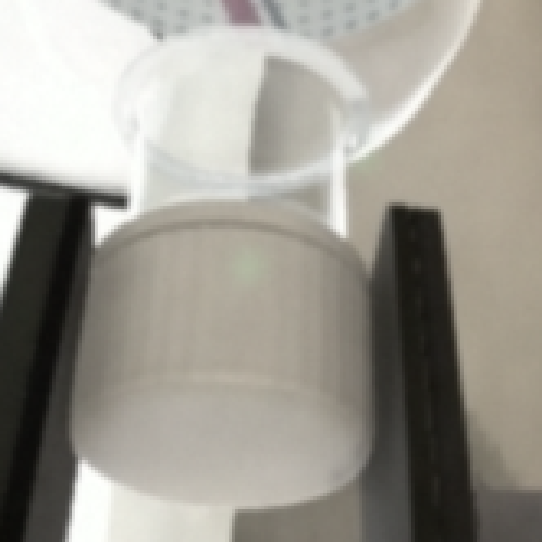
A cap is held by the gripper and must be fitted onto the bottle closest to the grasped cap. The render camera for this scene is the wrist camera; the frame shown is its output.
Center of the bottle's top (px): (233, 252)
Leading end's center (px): (228, 289)
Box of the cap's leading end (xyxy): [88, 200, 368, 360]
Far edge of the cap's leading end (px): (224, 360)
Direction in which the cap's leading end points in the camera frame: [0.03, -0.68, 0.73]
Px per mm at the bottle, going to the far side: 5.1
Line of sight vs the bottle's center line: 59 deg
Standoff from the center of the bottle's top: 4.6 mm
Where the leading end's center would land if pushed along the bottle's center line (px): (230, 249)
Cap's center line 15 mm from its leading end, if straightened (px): (221, 432)
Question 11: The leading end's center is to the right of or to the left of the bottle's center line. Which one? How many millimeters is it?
Left, 0.4 mm
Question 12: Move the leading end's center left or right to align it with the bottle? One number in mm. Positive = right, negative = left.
0.4
